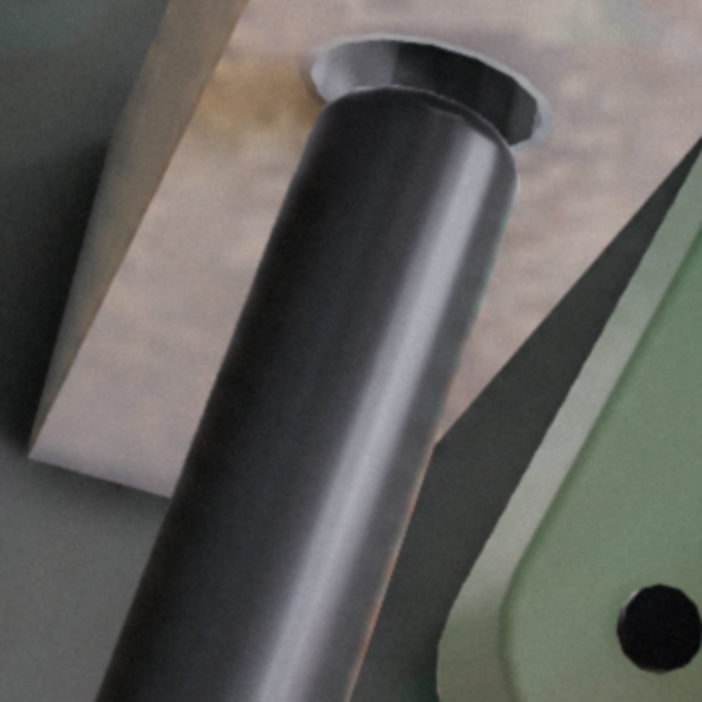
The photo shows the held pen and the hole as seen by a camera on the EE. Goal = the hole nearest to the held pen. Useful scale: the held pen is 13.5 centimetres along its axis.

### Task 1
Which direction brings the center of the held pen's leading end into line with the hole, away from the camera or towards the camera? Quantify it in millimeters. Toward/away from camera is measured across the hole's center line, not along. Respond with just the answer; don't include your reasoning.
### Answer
towards, 2 mm

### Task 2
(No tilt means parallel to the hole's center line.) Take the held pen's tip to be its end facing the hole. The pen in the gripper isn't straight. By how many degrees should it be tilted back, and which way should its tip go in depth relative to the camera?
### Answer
6°, tip toward the camera

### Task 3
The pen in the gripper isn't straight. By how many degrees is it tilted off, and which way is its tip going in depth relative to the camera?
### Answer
6°, tip away from the camera

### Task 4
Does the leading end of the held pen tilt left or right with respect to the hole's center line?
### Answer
right

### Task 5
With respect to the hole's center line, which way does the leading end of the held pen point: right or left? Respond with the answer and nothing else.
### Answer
right
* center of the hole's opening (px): (426, 96)
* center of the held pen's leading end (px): (424, 132)
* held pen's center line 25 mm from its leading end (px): (273, 560)
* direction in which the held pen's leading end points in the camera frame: [0.31, -0.81, 0.50]
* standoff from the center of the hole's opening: 1 mm
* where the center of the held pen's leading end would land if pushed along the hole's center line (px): (428, 117)
